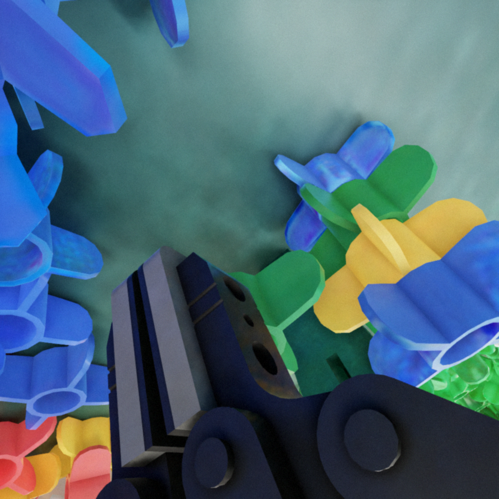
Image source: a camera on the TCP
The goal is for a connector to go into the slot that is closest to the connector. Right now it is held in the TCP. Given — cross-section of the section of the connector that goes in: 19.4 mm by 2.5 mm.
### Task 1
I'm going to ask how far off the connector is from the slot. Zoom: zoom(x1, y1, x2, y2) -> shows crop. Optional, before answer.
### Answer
zoom(250, 310, 430, 490)
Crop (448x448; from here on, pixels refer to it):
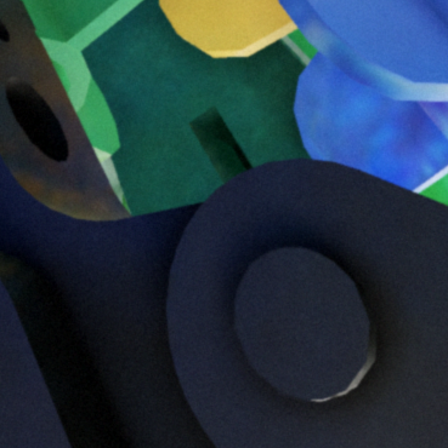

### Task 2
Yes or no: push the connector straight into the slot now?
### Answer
No. Swing the connector's tail end 3° down in the image and 5° toward the camera, pivoting on its leading end. Shift the connector 1.3 cm toward the camera. Then guide it straight in.

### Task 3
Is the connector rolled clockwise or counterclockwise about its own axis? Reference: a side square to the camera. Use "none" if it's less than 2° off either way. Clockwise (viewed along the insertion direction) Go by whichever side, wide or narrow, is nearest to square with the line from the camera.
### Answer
Clockwise
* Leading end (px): [101, 113]
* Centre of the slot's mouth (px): [241, 181]
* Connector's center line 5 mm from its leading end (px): [81, 101]
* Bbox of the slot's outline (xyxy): [188, 105, 302, 266]
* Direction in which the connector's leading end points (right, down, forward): [0.60, 0.51, 0.62]
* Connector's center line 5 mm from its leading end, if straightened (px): [83, 105]
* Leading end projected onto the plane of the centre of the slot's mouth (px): [159, 141]
